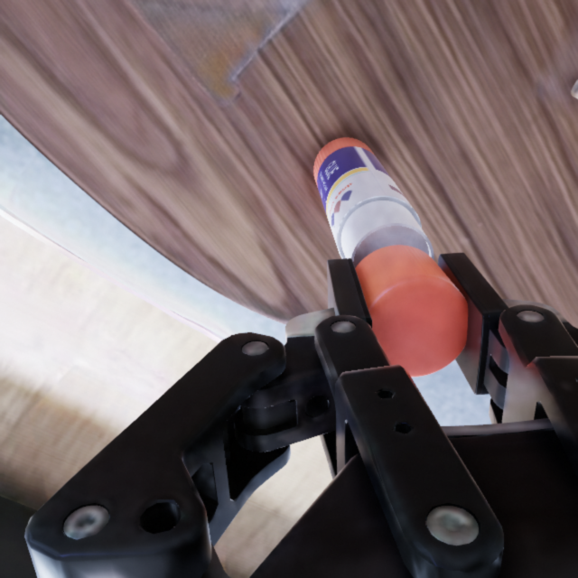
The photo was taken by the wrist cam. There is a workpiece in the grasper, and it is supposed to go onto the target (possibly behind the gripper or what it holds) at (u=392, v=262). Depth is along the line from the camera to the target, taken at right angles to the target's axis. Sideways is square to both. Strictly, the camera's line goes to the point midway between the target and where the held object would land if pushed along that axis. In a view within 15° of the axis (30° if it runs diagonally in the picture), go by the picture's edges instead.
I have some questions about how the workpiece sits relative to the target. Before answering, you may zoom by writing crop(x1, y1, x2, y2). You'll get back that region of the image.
crop(240, 190, 470, 420)
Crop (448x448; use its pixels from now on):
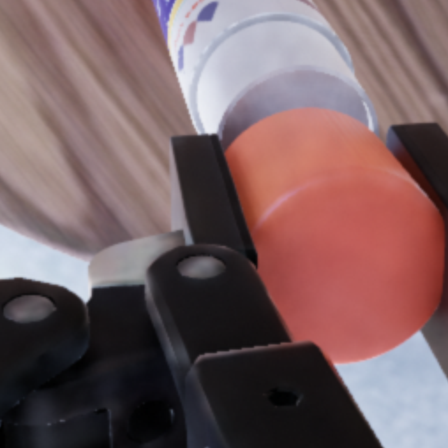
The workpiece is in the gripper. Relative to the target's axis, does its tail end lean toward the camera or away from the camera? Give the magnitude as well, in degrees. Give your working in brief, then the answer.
Leading end at [302, 197]
20 mm back along its center line: [336, 254]
If it were straight, that would be at [335, 268]
The difference has a component of 12.5 px toward the camera
At about 6.67 px/mm, that's 12.5 / 6.67 = 1.9 mm
Its tail end leans asin(1.9 / 20) = 5° that way, so its leading end points away from the camera
Answer: toward, 5°
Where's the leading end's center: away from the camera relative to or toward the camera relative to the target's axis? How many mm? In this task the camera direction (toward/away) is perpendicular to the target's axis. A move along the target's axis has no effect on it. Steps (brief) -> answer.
Leading end at [302, 197], target at [297, 142]
Gap along the axis ≈ 6.2 mm
Pushed straight on, it lands at [293, 178]
Its miss has a component of 31.5 px away from the camera
Scale that way ≈ 6.07 px/mm
Offset = 31.5 / 6.07 = 5.2 mm
Answer: away, 5.2 mm
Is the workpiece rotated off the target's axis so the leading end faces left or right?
left
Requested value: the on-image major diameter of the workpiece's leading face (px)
192 px
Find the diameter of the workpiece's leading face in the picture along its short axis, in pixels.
171 px
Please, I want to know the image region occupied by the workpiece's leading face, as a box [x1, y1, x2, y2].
[208, 107, 396, 283]
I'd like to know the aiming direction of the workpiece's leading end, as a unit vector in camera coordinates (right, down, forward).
[-0.05, -0.35, 0.93]
